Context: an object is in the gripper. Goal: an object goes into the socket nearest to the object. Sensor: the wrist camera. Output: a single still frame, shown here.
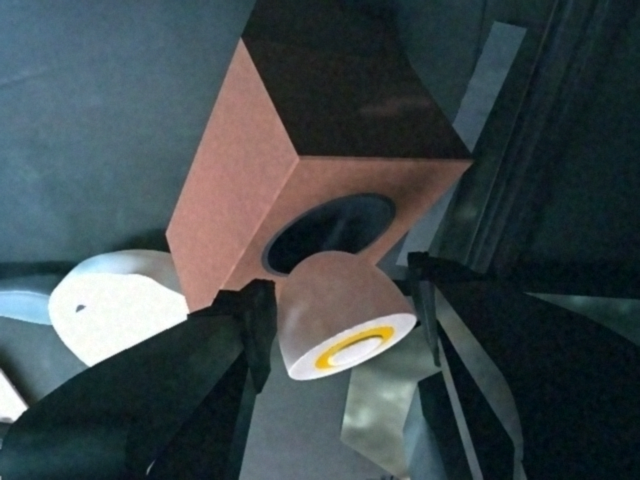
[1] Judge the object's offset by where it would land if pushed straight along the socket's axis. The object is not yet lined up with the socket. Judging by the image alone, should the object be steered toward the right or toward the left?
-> Toward the right

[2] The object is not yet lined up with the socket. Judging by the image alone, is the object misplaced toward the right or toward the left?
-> Toward the left

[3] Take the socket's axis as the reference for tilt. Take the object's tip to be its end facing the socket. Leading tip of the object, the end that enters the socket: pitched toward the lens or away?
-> Away

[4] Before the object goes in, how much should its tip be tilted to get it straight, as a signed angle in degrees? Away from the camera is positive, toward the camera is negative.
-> -2°

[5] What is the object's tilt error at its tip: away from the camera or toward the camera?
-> The tip is off by 2° away from the camera.
